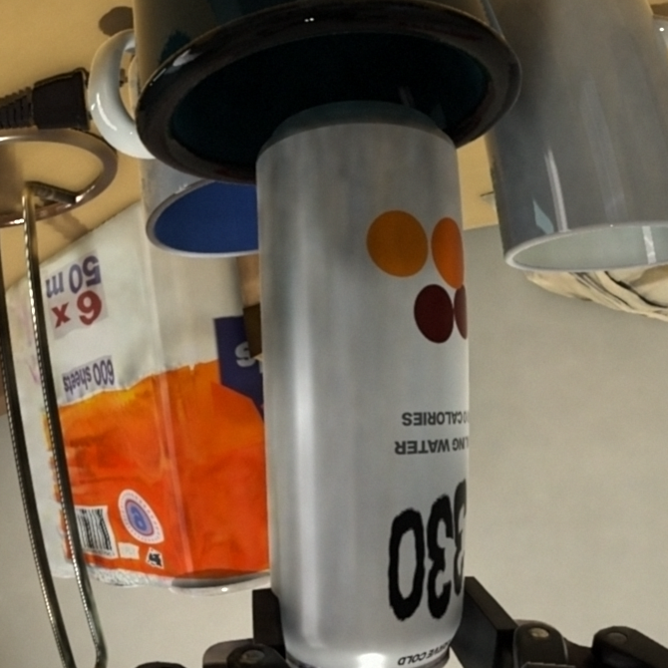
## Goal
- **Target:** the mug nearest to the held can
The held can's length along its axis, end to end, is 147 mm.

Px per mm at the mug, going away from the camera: 1.6
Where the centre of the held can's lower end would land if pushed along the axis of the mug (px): (352, 122)
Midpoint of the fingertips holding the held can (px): (363, 611)
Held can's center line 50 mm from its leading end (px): (366, 306)
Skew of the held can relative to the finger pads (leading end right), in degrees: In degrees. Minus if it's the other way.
-1
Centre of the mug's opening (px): (330, 117)
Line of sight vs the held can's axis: 65 degrees
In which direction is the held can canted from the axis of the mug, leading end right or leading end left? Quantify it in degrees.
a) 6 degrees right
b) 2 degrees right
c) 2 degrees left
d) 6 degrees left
a
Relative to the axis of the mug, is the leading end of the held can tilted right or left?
Right
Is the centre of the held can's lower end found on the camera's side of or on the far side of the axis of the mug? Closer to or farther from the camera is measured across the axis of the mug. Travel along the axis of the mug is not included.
Far side
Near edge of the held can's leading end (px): (348, 98)
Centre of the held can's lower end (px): (355, 135)
